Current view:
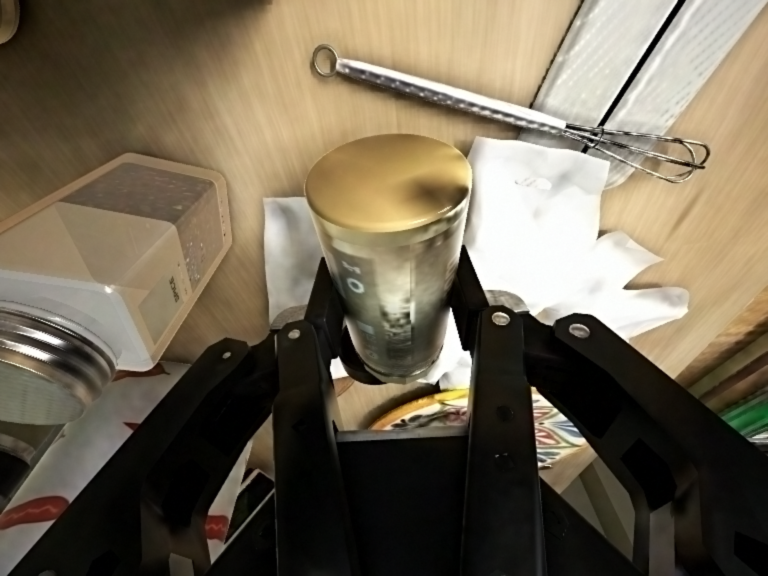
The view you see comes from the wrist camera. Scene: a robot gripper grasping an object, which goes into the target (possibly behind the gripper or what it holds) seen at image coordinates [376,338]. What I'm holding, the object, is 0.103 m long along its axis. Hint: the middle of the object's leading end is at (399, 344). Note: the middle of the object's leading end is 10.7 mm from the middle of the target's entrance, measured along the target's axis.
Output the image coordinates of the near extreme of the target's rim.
(382, 368)
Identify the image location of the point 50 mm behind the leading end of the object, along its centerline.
(394, 288)
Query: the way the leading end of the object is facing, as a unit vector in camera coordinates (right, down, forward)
[0.08, 0.62, 0.78]
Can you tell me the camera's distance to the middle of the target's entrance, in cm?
18.7 cm
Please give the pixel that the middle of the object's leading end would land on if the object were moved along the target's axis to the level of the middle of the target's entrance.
(401, 357)
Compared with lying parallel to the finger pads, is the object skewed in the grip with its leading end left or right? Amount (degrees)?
left, 1°
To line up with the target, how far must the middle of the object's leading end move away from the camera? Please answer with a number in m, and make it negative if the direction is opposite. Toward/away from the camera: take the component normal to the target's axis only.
0.0185
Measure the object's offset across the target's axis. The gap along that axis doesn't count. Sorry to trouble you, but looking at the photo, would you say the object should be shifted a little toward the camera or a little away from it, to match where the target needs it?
away
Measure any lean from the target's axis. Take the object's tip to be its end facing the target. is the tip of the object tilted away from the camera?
yes
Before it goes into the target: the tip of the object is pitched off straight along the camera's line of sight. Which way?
Away from the lens
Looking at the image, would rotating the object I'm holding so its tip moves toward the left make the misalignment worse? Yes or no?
Yes
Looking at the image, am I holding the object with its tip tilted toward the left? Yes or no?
Yes
